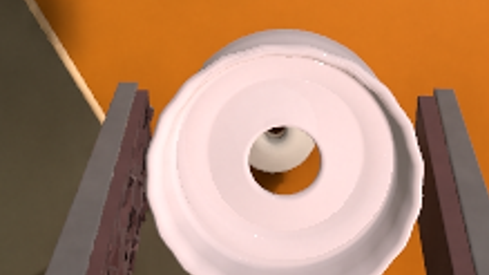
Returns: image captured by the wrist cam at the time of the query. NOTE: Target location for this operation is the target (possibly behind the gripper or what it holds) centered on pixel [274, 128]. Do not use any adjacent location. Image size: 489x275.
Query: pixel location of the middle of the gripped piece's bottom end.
(285, 134)
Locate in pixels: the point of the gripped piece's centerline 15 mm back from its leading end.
(284, 163)
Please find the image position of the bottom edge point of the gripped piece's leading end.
(285, 237)
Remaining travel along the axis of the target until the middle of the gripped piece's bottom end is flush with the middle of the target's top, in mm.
Hard to tell from nearly end-on: probably 0 to 11 mm. A side view would settle it.
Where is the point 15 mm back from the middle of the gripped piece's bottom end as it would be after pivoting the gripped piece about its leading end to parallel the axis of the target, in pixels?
(284, 144)
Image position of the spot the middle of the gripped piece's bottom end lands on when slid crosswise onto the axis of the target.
(273, 132)
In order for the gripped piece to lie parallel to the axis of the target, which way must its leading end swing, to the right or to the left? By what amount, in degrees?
0°
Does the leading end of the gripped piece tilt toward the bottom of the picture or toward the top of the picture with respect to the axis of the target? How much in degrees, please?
Up, 13°
